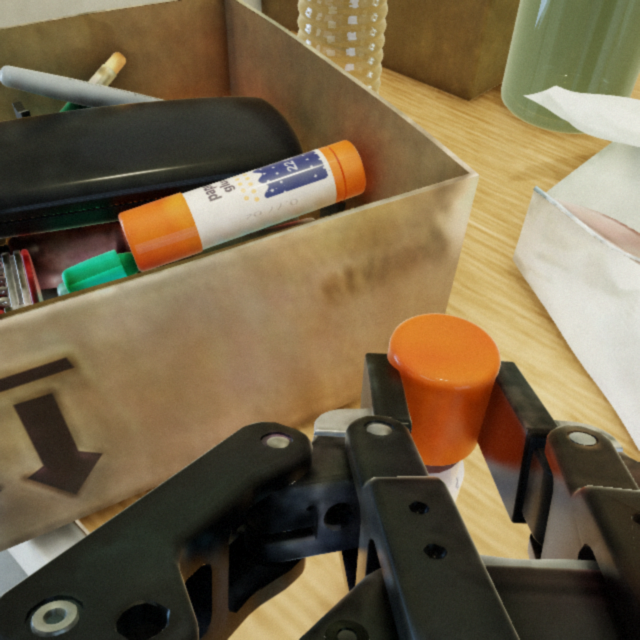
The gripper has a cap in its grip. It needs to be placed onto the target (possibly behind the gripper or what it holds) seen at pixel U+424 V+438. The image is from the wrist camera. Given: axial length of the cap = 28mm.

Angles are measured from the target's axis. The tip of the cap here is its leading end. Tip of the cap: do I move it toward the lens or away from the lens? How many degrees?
Away from the lens, 5°
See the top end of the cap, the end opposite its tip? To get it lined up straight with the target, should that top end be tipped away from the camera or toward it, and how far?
Toward the camera, 5 degrees.
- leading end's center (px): (427, 425)
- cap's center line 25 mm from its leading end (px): (444, 354)
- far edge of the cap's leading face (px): (435, 391)
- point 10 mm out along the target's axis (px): (430, 415)
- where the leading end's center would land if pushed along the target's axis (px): (424, 439)
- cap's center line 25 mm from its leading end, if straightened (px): (442, 361)
